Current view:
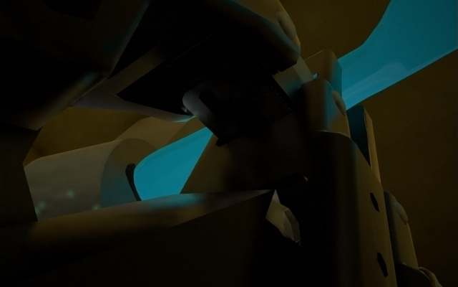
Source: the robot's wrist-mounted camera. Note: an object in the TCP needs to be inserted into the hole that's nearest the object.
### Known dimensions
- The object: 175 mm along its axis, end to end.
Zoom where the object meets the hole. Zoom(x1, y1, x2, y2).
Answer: zoom(90, 120, 210, 240)
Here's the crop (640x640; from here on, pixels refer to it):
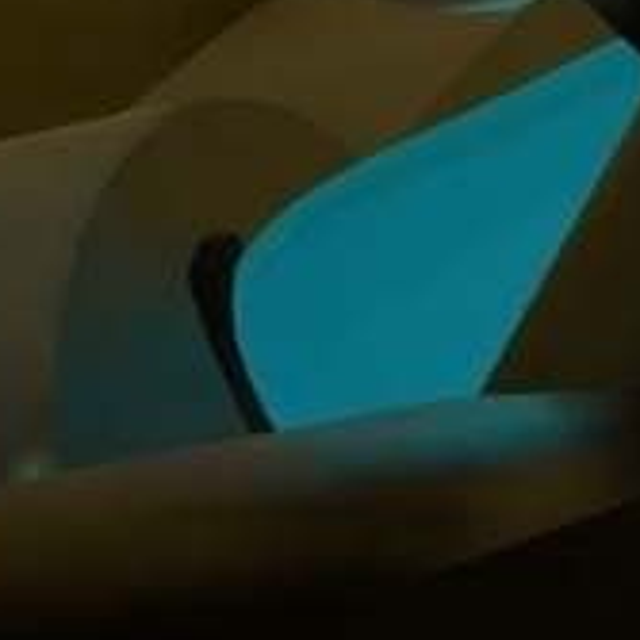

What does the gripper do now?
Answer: Swing the object's tail end 18° down in the image, pivoting on its leading end. Shift the object 2 mm away from the camera. Then push it straight in.
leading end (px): [290, 419]
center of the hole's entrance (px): [285, 413]
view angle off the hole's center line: 53°
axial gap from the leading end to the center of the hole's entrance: 2 mm
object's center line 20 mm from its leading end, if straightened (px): [537, 383]
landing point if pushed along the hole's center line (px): [270, 422]
